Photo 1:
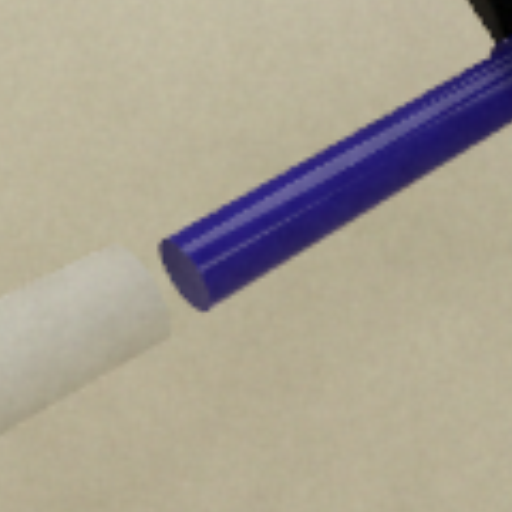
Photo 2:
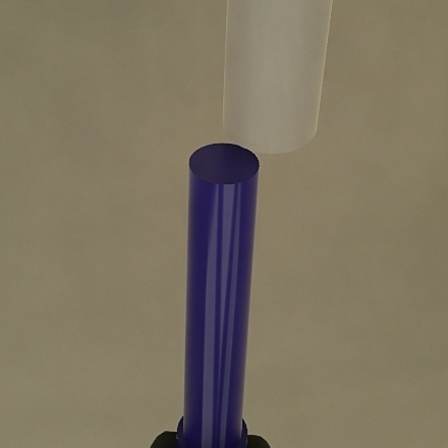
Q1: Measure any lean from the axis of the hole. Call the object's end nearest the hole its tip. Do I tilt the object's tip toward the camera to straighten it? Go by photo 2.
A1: Yes.
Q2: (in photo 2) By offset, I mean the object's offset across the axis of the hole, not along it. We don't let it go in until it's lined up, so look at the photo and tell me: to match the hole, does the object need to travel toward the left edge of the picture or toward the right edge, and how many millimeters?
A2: Toward the right edge, 3.7 mm
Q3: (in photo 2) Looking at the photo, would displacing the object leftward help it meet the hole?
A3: No
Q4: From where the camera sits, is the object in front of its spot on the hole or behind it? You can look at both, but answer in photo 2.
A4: in front
